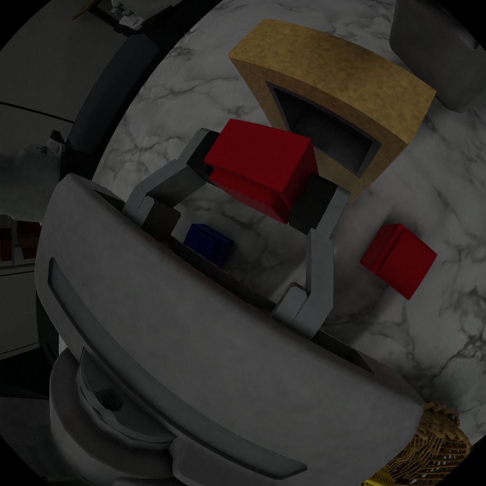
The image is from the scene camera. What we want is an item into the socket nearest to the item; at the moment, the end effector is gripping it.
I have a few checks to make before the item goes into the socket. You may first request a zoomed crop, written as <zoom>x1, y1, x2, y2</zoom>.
<zoom>170, 0, 430, 260</zoom>
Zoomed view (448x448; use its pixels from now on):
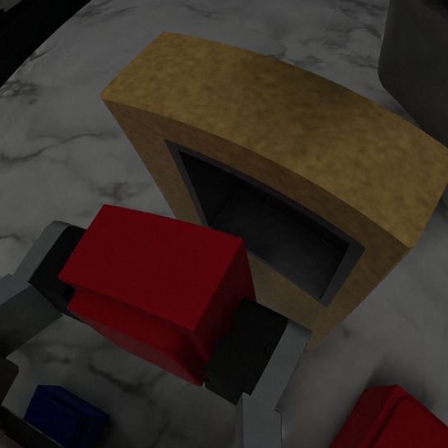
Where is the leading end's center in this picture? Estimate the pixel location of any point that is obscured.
(188, 258)
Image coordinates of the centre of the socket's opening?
(262, 231)
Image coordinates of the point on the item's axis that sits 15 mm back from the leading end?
(157, 314)
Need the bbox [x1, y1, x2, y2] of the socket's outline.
[177, 149, 350, 299]
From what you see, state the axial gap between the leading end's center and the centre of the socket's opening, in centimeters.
1.31
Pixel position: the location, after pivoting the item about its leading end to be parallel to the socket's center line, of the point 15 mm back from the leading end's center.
(150, 311)
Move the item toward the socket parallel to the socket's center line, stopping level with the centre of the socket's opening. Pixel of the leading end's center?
(221, 215)
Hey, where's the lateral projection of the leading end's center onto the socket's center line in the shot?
(227, 278)
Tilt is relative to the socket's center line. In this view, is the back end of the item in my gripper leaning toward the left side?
No
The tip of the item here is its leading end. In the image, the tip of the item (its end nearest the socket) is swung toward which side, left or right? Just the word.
left
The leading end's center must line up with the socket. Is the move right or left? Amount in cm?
0.91 cm right
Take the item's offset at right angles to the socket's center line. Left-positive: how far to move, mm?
-9.1 mm
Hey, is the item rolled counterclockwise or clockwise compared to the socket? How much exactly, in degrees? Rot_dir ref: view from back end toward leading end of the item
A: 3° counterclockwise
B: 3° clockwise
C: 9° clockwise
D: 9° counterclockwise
D
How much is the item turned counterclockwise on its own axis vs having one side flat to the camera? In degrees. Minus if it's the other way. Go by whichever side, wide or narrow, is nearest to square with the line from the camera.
29
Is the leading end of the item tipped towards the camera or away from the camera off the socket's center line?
Away
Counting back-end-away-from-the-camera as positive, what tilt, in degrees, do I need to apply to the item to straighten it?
12 degrees
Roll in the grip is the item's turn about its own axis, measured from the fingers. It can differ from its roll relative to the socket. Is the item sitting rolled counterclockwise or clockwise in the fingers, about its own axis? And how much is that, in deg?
11° counterclockwise
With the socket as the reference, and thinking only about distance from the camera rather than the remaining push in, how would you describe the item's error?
Further from the camera than the target
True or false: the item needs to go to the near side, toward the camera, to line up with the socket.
True
